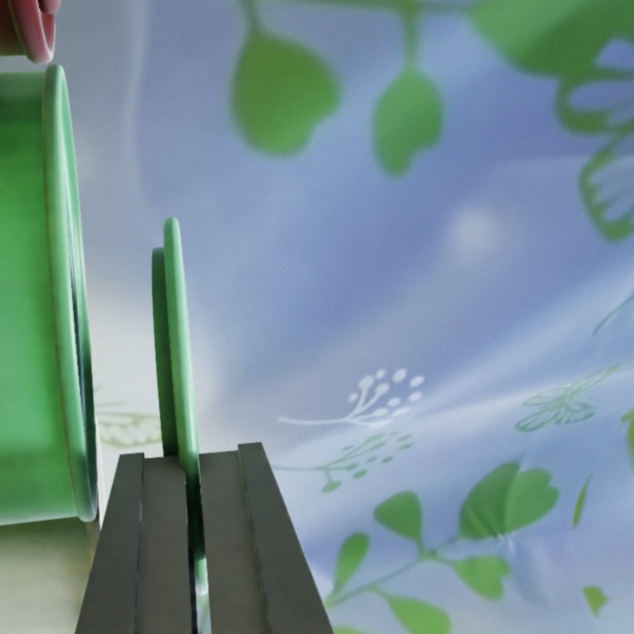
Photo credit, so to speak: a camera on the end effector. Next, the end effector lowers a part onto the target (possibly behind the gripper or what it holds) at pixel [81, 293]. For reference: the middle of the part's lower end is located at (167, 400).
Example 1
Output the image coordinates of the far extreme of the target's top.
(87, 306)
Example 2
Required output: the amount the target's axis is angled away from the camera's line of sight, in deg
88
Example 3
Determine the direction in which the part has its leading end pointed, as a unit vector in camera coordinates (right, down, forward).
[-1.00, 0.09, 0.01]
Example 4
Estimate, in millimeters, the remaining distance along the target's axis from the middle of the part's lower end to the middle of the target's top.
18.8 mm
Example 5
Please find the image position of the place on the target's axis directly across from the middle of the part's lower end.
(159, 287)
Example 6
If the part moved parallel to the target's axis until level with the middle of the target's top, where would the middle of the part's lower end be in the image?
(89, 407)
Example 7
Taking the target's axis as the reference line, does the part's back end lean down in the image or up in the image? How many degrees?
0 degrees
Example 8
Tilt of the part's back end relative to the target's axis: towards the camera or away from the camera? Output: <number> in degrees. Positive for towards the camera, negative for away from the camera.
+7
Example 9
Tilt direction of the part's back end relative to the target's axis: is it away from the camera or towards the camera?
towards
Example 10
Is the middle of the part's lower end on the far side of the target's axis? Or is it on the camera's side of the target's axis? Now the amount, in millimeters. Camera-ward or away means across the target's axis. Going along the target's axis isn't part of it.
Hard to tell from this view: probably between 2.0 mm to the camera's side and 10.0 mm to the far side. I'd look again from closer, or from another side.
